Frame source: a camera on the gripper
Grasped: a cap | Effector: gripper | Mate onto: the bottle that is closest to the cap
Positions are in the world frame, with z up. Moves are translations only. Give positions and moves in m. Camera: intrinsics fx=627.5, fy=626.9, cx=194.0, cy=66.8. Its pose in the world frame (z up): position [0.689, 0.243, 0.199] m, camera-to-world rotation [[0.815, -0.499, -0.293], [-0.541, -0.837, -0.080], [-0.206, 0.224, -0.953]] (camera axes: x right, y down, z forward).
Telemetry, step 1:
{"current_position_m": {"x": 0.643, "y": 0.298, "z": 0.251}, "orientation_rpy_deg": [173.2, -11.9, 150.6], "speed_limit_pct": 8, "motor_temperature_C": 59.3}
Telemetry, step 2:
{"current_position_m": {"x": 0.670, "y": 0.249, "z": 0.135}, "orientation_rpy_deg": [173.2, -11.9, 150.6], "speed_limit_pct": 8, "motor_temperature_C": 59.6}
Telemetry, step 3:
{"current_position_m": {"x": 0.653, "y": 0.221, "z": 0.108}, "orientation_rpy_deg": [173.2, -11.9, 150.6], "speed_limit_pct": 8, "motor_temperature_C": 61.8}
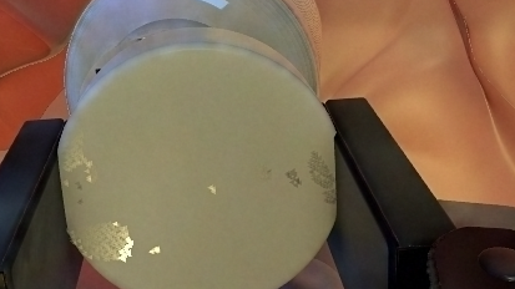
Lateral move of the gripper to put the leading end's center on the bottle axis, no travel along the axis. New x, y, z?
{"x": 0.644, "y": 0.226, "z": 0.108}
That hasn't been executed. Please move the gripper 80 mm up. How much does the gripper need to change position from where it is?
{"x": 0.000, "y": 0.000, "z": 0.080}
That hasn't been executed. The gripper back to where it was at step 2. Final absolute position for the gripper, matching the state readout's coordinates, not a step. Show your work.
Now at {"x": 0.653, "y": 0.221, "z": 0.108}
Move by {"x": 0.017, "y": 0.028, "z": 0.027}
x: 0.653 + 0.017 = 0.670
y: 0.221 + 0.028 = 0.249
z: 0.108 + 0.027 = 0.135
Answer: {"x": 0.670, "y": 0.249, "z": 0.135}
